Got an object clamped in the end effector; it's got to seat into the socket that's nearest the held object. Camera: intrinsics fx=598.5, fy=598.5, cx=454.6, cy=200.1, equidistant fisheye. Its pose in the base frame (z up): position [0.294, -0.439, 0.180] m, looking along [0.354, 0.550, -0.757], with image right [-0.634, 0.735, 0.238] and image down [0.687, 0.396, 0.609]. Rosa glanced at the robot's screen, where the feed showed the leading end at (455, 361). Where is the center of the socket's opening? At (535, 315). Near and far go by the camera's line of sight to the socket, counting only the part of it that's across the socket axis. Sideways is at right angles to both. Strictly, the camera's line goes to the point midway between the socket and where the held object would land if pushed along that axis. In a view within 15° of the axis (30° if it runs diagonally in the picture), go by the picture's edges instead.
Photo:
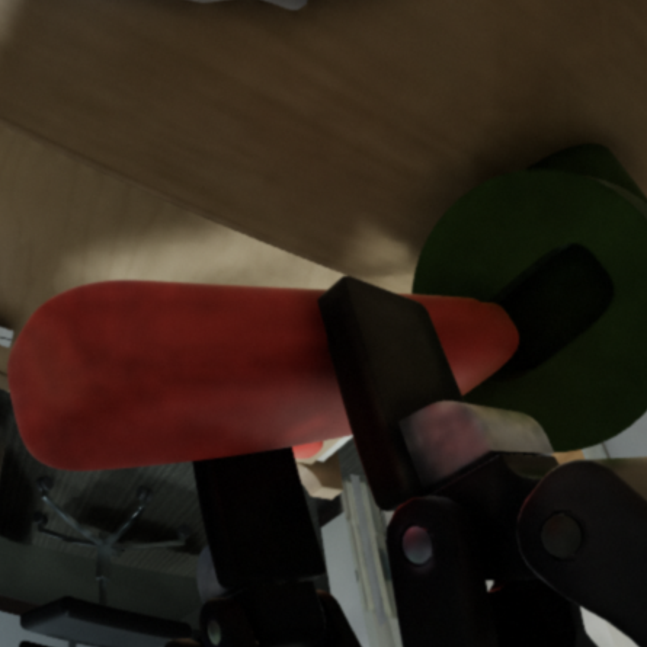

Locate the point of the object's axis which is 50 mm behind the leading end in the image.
(338, 372)
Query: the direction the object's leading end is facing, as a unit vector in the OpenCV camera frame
[0.48, 0.18, 0.86]
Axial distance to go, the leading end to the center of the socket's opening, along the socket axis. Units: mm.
6 mm
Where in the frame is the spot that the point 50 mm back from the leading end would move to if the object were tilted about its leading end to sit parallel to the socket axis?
(341, 410)
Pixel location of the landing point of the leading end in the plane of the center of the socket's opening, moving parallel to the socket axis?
(465, 357)
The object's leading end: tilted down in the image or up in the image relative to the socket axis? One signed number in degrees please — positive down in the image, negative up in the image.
9
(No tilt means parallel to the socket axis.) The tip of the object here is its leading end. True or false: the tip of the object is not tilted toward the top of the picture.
True
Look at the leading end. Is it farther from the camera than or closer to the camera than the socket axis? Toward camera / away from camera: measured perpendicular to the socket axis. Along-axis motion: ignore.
farther
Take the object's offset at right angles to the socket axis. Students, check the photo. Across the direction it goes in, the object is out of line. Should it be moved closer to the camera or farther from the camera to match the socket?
Closer
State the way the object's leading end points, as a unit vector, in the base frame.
[0.12, 0.90, -0.43]
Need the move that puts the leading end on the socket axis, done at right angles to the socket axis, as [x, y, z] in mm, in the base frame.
[-24.1, 3.0, 3.0]
